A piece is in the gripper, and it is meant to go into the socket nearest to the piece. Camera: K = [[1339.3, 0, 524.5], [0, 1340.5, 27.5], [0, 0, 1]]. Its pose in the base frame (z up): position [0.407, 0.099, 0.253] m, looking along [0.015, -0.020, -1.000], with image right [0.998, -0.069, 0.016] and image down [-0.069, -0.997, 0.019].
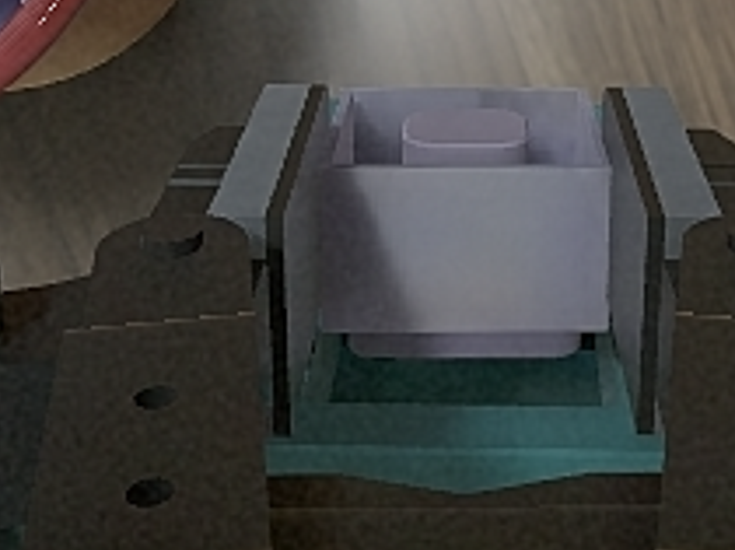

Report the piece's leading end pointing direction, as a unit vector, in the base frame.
[-0.08, -0.98, -0.21]
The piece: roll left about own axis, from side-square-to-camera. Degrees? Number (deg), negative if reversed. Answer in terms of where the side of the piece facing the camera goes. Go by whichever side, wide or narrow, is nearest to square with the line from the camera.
0
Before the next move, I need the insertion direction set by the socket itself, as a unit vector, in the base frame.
[-0.09, -0.95, -0.29]
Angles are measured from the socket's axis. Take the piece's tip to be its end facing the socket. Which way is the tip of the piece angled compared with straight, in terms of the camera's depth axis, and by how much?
Toward the camera, 5°
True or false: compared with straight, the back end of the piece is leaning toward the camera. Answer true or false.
false
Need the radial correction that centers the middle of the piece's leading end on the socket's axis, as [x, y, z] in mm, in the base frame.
[0.2, 0.1, -0.3]
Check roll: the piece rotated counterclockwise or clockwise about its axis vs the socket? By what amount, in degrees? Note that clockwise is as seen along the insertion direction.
counterclockwise, 2°
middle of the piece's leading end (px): (465, 309)
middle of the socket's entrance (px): (466, 322)
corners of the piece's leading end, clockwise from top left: (363, 266), (565, 265), (582, 359), (347, 361)
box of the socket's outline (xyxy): [300, 253, 621, 407]
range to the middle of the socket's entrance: 17.0 cm
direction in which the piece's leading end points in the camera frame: [-0.02, 0.97, 0.23]
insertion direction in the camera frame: [-0.03, 0.95, 0.30]
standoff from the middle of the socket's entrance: 2.0 mm
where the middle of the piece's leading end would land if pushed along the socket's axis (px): (464, 324)
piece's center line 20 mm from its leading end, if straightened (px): (467, 159)
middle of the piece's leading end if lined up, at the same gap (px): (466, 307)
